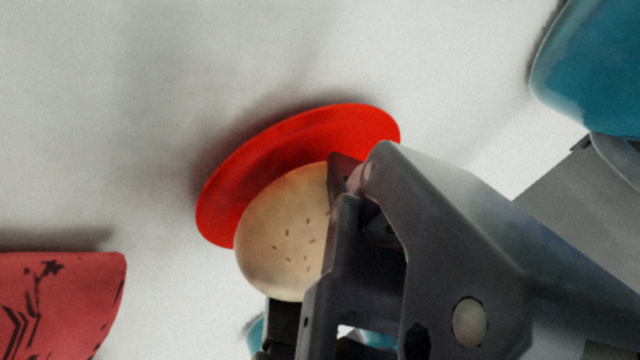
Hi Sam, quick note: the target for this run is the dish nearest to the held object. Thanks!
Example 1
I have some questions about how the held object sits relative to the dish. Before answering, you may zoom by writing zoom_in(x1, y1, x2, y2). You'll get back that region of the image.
zoom_in(120, 20, 460, 360)
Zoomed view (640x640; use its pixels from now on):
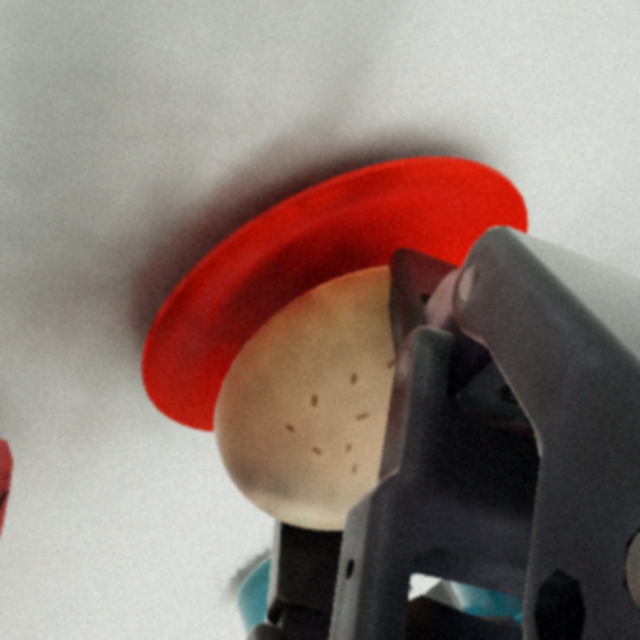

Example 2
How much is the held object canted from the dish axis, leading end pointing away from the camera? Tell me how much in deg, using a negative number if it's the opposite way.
18

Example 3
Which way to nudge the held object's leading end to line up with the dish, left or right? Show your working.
Leading end at [360, 384], dish at [345, 322]
Gap along the axis ≈ 16.4 mm
Pushed straight in, it lands at [331, 329]
Its miss has a component of 16.4 px left
Scale that way ≈ 4.12 px/mm
Offset = 16.4 / 4.12 = 4.0 mm
=> right
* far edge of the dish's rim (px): [377, 383]
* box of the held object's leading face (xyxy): [216, 262, 487, 483]
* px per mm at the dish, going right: 4.1
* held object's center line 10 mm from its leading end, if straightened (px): [380, 420]
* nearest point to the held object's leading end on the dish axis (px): [375, 376]
